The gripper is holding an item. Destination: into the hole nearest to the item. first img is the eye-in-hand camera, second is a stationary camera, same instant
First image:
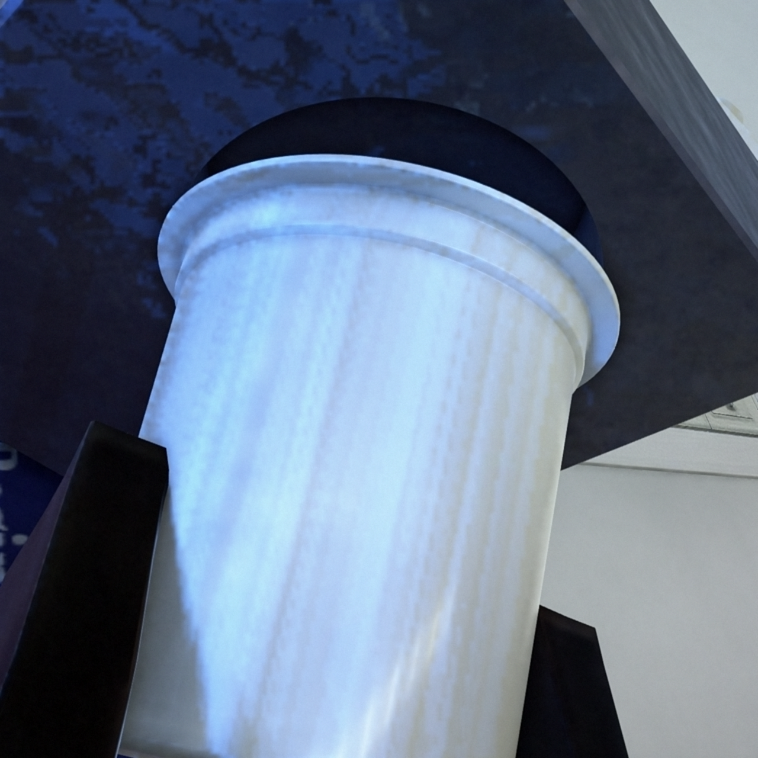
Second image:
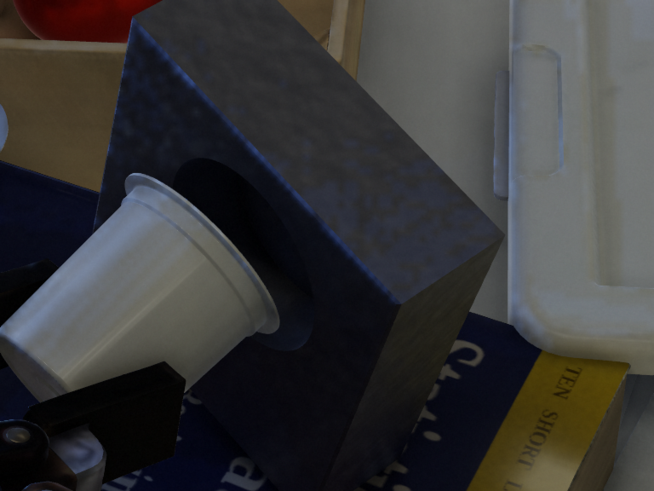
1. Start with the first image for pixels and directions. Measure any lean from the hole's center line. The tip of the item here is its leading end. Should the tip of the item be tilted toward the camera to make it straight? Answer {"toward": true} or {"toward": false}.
{"toward": false}
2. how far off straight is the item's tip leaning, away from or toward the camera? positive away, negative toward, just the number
-16°
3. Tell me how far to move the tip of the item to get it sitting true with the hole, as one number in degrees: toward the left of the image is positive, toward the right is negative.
5°
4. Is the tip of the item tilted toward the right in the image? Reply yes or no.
yes
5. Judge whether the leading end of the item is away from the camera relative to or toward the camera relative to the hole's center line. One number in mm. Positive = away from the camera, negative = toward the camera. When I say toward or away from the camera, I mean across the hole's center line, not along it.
-5.6
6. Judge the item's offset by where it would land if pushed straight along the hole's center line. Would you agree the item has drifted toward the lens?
Yes
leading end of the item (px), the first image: (383, 308)
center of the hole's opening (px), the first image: (383, 287)
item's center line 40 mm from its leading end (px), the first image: (293, 702)
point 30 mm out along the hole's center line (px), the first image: (357, 503)
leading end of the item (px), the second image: (202, 253)
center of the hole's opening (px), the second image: (241, 255)
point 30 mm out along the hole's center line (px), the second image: (138, 319)
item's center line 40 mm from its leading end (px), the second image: (74, 376)
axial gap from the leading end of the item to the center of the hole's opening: 9.2 mm
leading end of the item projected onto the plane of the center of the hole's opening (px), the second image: (234, 234)
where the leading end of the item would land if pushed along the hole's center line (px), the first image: (390, 251)
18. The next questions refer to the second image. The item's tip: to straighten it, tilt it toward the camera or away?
Away, by 11°.
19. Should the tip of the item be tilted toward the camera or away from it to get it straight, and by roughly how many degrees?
Away from the camera, 11°
